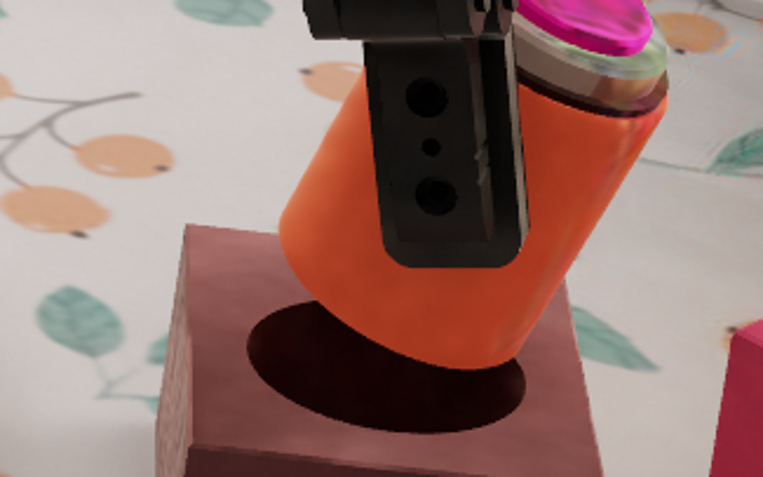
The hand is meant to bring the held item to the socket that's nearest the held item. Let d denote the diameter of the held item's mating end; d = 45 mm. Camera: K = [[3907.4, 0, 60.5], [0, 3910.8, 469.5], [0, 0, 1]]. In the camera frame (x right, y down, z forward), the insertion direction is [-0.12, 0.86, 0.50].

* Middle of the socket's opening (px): x=386, y=364
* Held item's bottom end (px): x=397, y=285
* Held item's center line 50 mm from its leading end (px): x=542, y=41
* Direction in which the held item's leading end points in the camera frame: [-0.41, 0.74, 0.53]
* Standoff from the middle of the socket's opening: 9.1 mm
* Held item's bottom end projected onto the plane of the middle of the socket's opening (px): x=389, y=334
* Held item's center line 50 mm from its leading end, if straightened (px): x=448, y=5
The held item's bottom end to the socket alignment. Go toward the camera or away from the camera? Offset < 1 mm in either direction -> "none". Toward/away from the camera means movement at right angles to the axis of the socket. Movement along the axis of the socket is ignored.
Toward
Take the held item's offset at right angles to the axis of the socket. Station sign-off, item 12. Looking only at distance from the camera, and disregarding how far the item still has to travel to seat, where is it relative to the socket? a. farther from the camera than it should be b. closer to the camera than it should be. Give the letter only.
a
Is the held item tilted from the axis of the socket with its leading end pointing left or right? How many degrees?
Left, 18°
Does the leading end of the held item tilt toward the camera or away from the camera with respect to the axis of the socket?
Away
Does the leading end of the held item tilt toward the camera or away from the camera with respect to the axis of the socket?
Away
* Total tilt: 18°
